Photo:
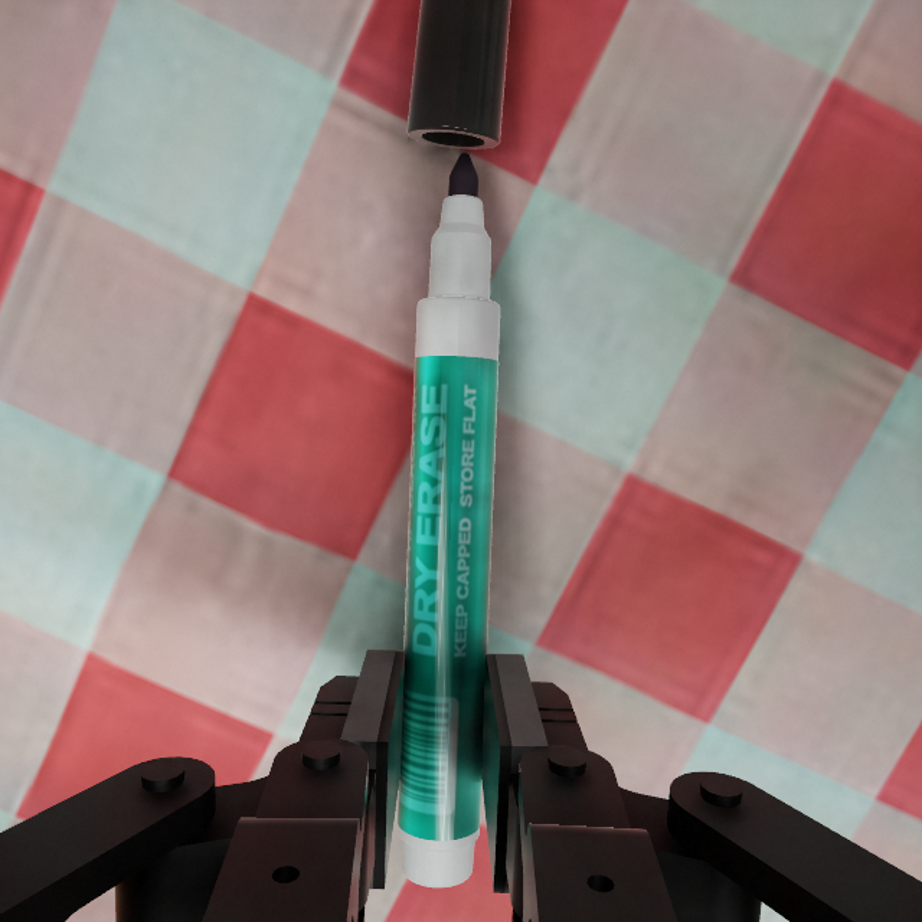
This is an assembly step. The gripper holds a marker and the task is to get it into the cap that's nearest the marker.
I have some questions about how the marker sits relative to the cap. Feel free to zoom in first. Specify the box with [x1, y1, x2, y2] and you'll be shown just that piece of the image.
[360, 90, 610, 340]
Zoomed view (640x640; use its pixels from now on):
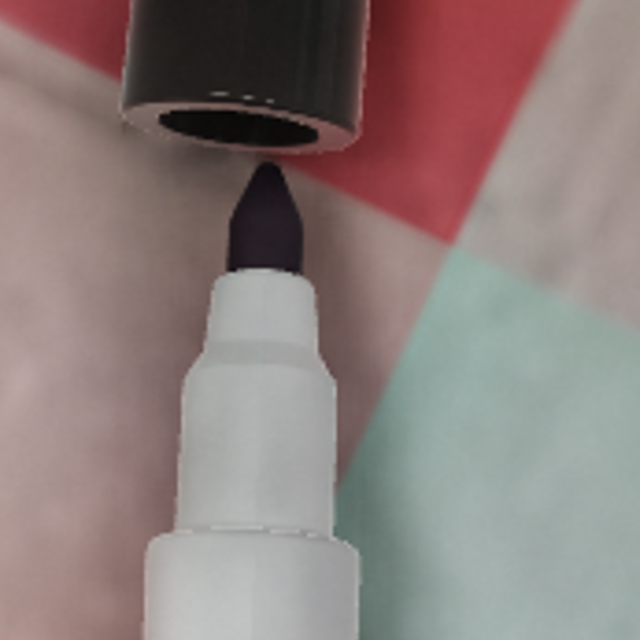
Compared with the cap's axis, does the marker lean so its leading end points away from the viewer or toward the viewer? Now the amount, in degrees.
Away, 9°
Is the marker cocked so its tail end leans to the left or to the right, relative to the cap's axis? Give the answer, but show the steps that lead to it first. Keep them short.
Leading end at (268, 164)
30 mm back along its center line: (251, 601)
If it were straight, that would be at (225, 603)
The difference has a component of 25.0 px to the right
At about 14.33 px/mm, that's 25.0 / 14.33 = 1.7 mm
Its tail end leans asin(1.7 / 30) = 3° that way, so its leading end points to the left
Answer: Right
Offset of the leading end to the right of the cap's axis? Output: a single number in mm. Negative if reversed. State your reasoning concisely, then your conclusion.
Leading end at (268, 164), cap at (238, 128)
Gap along the axis ≈ 2.2 mm
Pushed straight in, it lands at (271, 131)
Its miss has a component of 33.2 px to the right
Scale that way ≈ 14.66 px/mm
Offset = 33.2 / 14.66 = 2.3 mm
Answer: +2.3
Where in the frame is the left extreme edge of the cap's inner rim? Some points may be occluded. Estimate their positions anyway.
(158, 119)
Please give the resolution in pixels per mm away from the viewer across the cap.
2.9
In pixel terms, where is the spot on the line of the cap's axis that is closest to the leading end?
(235, 161)
